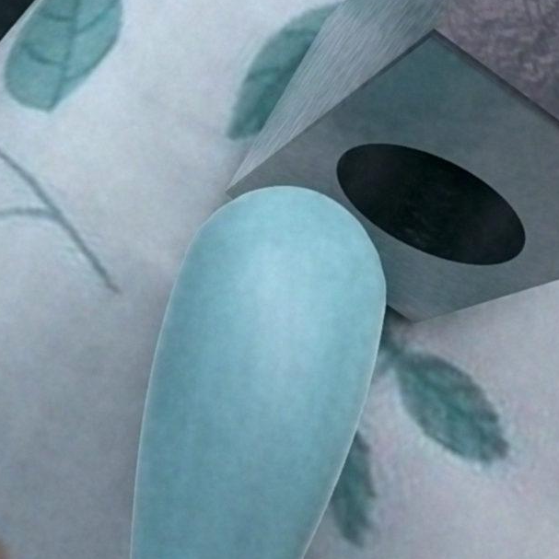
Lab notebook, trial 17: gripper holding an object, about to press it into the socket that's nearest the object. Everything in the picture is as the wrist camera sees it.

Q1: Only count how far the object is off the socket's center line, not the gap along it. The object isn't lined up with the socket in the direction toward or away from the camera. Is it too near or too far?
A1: Too near
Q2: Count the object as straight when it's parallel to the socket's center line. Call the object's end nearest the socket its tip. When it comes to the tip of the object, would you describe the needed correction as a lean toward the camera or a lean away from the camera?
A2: Away
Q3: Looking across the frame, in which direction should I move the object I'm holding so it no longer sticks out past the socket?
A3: To the right.
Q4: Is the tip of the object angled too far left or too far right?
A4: Too far left
